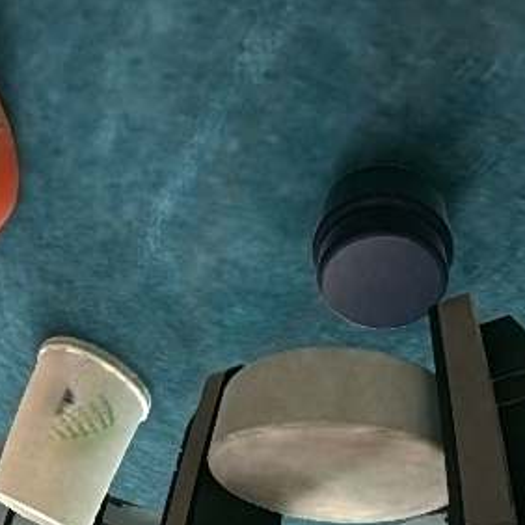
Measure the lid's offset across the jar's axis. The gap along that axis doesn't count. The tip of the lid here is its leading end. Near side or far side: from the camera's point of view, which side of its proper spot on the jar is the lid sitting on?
Near side

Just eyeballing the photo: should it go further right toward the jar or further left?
It should go further right.

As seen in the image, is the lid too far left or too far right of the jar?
Too far left

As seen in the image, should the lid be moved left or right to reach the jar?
Right
